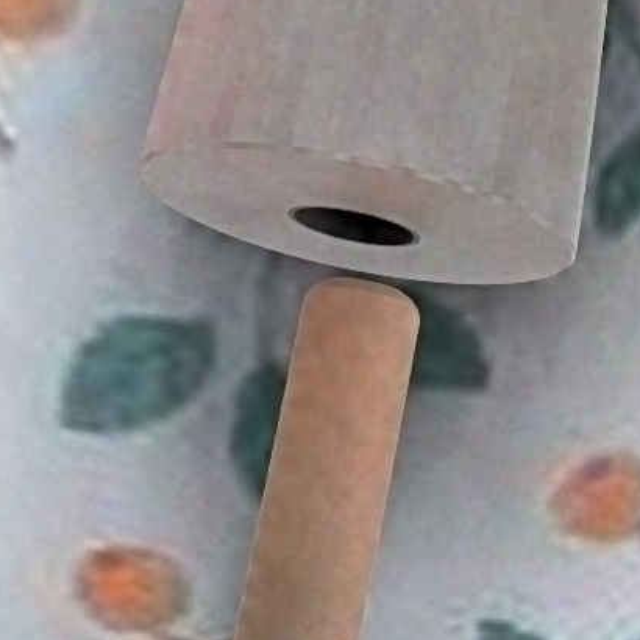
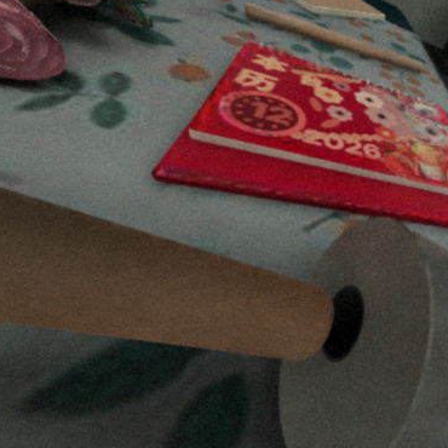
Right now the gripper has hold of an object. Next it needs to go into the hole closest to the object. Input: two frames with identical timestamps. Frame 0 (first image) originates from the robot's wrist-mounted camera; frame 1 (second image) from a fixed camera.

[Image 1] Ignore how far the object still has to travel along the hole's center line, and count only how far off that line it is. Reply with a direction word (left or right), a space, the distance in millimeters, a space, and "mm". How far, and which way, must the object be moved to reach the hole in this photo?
left 3.2 mm
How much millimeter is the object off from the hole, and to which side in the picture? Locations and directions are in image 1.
3.2 mm to the right
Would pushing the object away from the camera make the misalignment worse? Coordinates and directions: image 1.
No
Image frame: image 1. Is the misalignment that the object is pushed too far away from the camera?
No
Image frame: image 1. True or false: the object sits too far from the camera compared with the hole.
False
